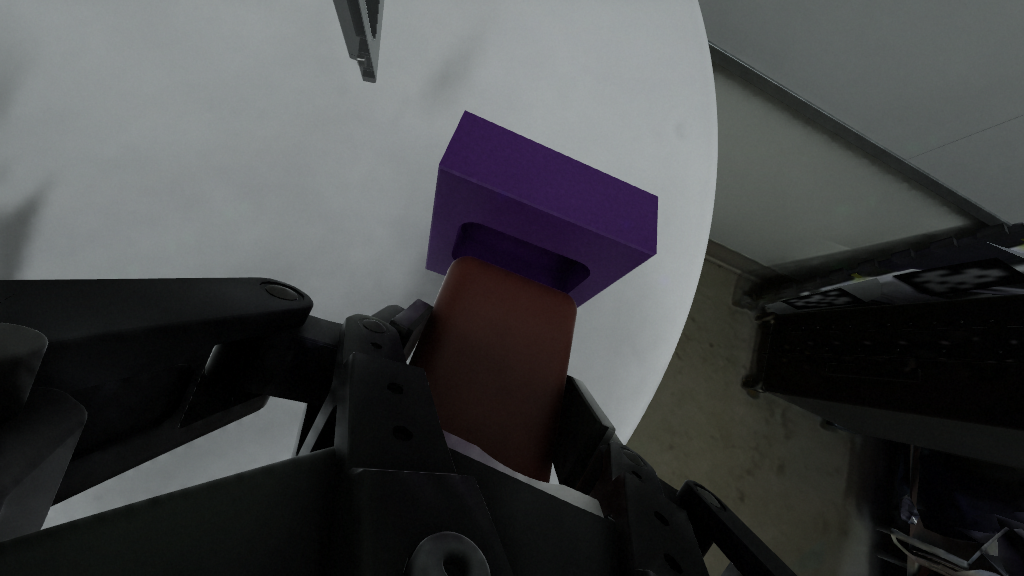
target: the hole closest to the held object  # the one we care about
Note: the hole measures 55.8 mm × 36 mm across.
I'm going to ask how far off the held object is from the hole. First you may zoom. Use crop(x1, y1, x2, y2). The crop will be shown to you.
crop(370, 170, 730, 530)
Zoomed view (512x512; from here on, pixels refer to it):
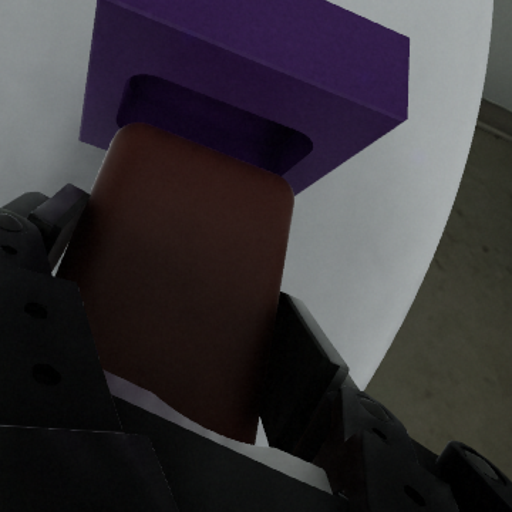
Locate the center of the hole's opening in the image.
(210, 135)
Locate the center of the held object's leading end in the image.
(201, 166)
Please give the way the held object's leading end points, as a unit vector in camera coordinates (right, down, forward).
[0.24, -0.84, 0.49]
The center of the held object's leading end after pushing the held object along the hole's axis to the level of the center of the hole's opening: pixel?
(205, 148)
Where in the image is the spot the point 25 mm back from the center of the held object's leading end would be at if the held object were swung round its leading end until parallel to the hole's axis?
(181, 242)
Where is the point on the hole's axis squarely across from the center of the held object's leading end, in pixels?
(205, 153)
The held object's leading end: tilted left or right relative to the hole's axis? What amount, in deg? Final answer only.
1 degree right
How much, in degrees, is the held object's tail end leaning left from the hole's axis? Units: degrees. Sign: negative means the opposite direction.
1
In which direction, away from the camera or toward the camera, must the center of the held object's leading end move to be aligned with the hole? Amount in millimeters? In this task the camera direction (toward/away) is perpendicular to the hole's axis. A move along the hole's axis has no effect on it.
8 mm toward
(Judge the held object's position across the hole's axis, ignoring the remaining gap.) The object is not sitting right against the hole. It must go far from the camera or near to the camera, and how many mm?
Near to the camera, by 8 mm.
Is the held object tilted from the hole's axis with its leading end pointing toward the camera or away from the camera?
away
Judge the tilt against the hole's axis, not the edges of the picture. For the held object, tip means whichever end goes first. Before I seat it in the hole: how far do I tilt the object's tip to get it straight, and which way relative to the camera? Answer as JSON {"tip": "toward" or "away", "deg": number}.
{"tip": "toward", "deg": 2}
